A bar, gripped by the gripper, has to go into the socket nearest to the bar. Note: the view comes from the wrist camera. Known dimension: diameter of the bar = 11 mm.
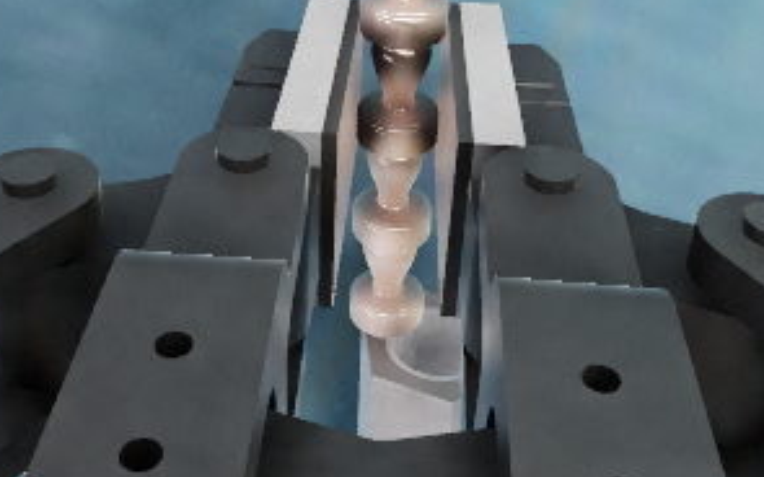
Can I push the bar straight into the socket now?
Not yet. Swing the bar's rear end 3 deg away from the viewer, pivoting on its leading end. Move the bar 7.9 mm to the right and 4.0 mm toward the viewer. Then guide it straight in.
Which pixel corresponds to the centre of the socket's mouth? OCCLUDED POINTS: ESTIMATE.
(437, 342)
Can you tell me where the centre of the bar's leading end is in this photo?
(386, 313)
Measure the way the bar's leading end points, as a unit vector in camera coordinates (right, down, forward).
[-0.02, 0.84, 0.54]
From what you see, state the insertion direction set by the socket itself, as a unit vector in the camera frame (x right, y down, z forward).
[-0.02, 0.86, 0.50]
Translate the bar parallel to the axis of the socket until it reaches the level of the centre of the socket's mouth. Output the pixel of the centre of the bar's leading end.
(385, 319)
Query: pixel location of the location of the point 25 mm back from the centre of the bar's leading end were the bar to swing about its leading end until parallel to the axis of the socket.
(393, 174)
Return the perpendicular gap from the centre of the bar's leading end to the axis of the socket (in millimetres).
8.8 mm
